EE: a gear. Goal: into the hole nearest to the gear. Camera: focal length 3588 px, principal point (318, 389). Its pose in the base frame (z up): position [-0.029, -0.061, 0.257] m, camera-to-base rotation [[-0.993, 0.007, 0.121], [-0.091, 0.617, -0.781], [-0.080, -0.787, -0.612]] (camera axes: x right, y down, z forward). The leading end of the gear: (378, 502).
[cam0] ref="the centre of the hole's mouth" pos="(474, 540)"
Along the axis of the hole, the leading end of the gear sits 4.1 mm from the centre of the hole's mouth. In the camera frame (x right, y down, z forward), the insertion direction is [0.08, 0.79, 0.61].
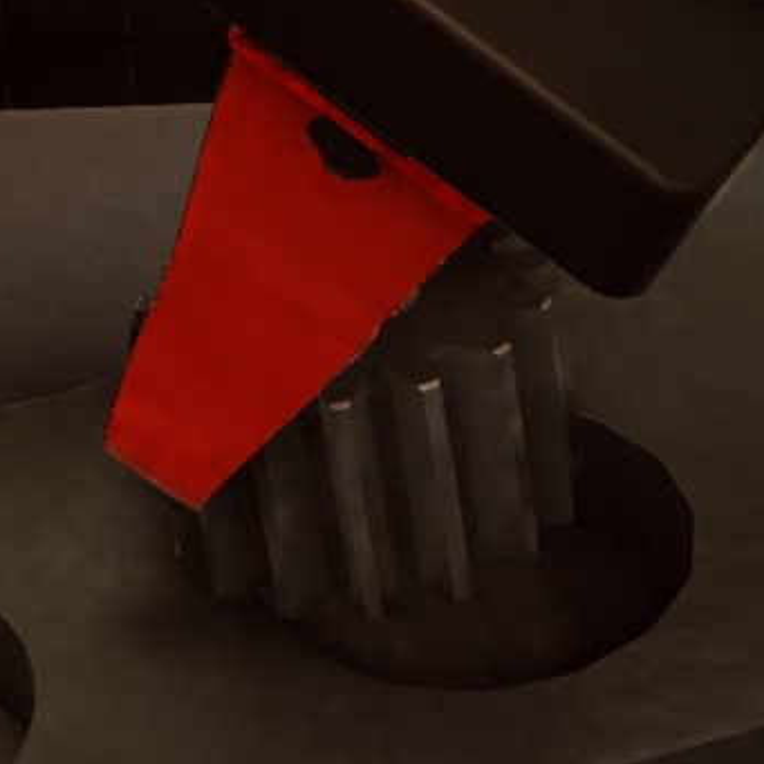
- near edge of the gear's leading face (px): (384, 622)
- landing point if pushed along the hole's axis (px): (381, 532)
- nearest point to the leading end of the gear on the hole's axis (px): (472, 509)
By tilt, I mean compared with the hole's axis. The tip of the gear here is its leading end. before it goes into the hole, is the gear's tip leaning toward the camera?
yes
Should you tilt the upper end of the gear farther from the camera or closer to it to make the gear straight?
closer
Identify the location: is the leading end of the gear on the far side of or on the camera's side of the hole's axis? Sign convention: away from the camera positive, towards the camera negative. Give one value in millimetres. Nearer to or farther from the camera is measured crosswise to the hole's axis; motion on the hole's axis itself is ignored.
+2.4
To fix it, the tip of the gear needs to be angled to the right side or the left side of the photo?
It needs to be angled to the left side.
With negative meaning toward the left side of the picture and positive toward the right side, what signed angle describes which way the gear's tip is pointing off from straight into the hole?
+4°
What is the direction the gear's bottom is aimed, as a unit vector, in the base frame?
[-0.08, 0.10, -0.99]
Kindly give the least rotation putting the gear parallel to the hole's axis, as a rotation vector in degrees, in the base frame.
[-6, -4, 0]
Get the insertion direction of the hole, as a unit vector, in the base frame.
[0.00, 0.00, -1.00]
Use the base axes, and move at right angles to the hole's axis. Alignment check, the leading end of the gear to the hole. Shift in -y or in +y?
+y
